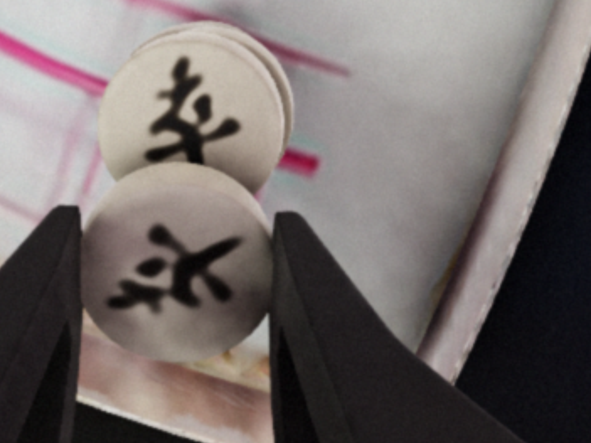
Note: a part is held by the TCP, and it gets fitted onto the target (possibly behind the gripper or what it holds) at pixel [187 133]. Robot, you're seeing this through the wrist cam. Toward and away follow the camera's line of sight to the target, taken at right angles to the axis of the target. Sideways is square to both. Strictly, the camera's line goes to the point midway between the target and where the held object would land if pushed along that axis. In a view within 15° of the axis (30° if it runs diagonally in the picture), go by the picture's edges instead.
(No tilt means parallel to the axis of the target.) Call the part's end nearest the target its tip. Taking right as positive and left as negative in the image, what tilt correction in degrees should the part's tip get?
6.1°
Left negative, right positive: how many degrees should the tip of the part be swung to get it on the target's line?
6.1°
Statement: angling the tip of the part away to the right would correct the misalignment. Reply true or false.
true
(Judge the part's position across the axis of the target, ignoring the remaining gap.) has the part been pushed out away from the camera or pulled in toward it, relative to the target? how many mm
pushed out away from the camera, 15.5 mm
